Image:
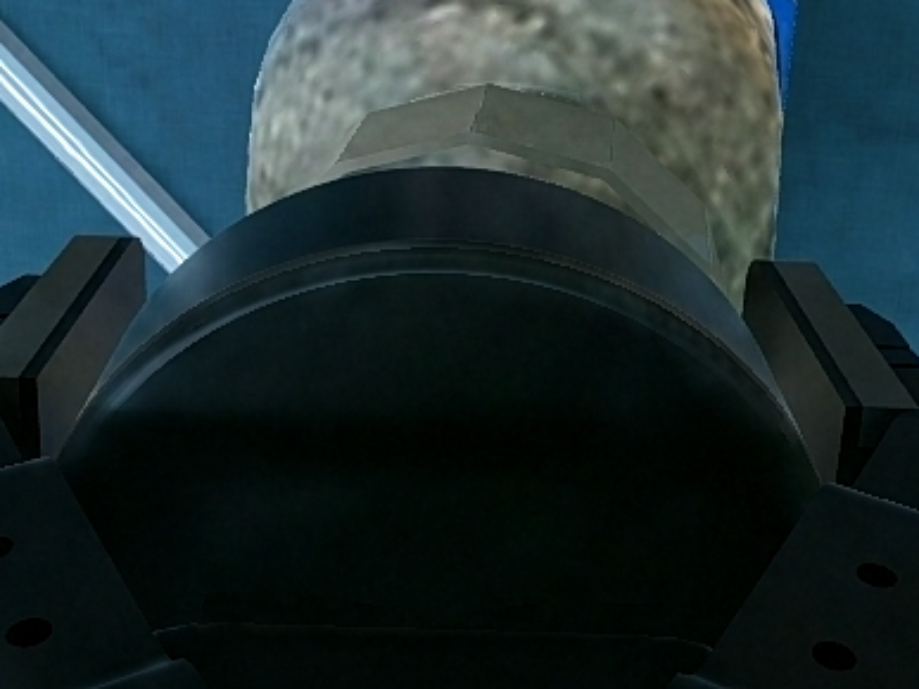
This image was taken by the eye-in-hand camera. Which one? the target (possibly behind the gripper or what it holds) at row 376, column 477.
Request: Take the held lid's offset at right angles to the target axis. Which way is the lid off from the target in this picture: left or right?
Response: left
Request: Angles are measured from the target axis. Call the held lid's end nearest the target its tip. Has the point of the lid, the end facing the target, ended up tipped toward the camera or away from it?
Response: Away from it
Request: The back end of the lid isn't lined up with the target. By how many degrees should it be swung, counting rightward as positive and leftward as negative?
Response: -7°
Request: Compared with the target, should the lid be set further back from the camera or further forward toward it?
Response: Further back
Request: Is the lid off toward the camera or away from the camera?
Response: toward the camera
